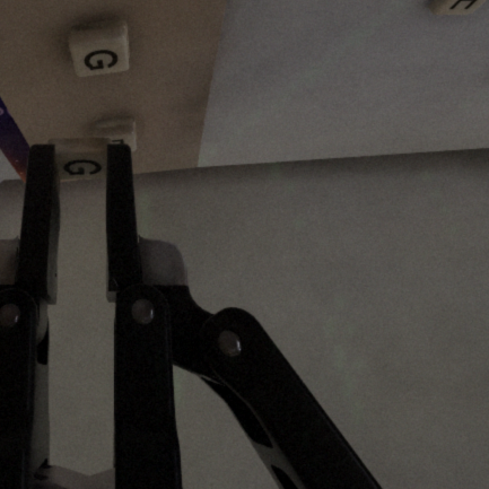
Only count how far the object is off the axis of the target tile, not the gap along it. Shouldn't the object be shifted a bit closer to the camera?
Yes

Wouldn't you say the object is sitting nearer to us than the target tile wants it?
No

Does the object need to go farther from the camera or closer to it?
Closer to the camera, by 4.6 mm.

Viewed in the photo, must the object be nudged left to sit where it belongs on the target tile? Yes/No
No

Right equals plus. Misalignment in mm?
-8.8 mm

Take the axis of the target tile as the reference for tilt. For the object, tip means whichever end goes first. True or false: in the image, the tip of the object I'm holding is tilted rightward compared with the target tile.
True

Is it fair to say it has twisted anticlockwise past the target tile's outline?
No
